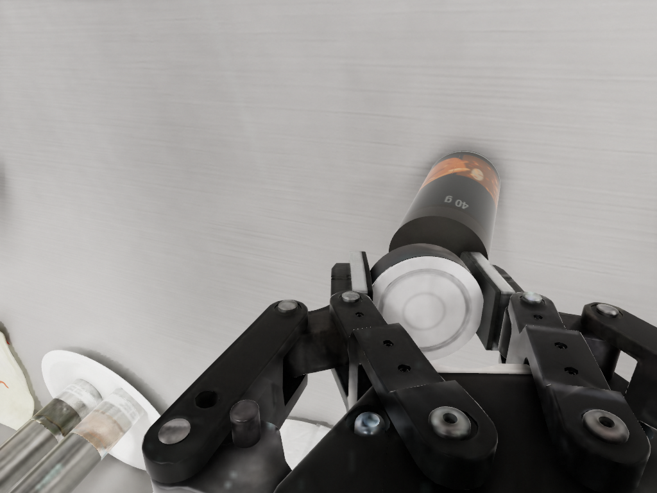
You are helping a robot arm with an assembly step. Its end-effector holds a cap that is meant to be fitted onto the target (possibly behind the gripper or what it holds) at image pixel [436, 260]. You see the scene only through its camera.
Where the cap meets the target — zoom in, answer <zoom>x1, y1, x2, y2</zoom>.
<zoom>320, 150, 550, 380</zoom>
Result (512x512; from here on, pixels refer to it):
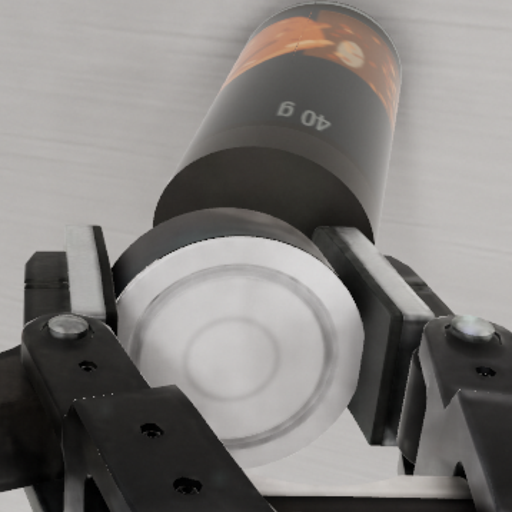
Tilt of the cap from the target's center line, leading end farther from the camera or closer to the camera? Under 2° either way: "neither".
Farther
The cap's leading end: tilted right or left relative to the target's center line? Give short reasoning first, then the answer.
Leading end at (216, 322)
10 mm back along its center line: (228, 351)
If it were straight, that would be at (203, 358)
The difference has a component of 21.1 px right
At about 6.58 px/mm, that's 21.1 / 6.58 = 3.2 mm
Its tail end leans asin(3.2 / 10) = 19° that way, so its leading end points left
Answer: Left
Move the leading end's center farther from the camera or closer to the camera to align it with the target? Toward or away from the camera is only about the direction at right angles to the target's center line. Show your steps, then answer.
Leading end at (216, 322), target at (258, 245)
Gap along the axis ≈ 24.1 mm
Pushed straight on, it lands at (244, 247)
Its miss has a component of 6.6 px farther from the camera
Scale that way ≈ 4.53 px/mm
Offset = 6.6 / 4.53 = 1.5 mm
Answer: Closer
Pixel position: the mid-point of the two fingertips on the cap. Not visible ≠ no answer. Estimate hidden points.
(199, 269)
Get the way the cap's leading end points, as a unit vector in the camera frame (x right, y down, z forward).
[0.02, -0.35, 0.94]
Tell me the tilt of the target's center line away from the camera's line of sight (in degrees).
33°
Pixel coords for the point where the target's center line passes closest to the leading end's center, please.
(232, 320)
